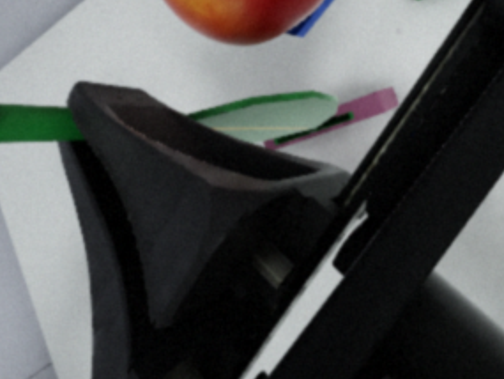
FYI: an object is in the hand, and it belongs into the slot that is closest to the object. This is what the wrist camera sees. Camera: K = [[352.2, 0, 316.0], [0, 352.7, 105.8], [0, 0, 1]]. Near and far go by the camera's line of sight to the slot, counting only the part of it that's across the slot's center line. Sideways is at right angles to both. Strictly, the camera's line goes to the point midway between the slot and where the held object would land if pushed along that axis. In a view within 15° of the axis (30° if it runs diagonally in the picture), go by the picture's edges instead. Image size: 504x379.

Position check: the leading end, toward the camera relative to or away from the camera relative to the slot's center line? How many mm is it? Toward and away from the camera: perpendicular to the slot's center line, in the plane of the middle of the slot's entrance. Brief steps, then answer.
Leading end at [315, 125], slot at [311, 129]
Gap along the axis ≈ 5.3 mm
Pushed straight in, it lands at [318, 124]
Its miss has a component of 8.1 px toward the camera
Scale that way ≈ 1.34 px/mm
Offset = 8.1 / 1.34 = 6.0 mm
So: toward, 6.0 mm
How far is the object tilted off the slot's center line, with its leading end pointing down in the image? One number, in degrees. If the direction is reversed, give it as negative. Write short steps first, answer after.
Leading end at [315, 125]
50 mm back along its center line: [273, 125]
If it were straight, that would be at [275, 141]
The difference has a component of 15.8 px up in the image
At about 1.92 px/mm, that's 15.8 / 1.92 = 8.2 mm
Its rear end leans asin(8.2 / 50) = 9° that way, so its leading end points down in the image
So: 9
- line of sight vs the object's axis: 26 degrees
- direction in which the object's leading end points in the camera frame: [0.43, 0.05, 0.90]
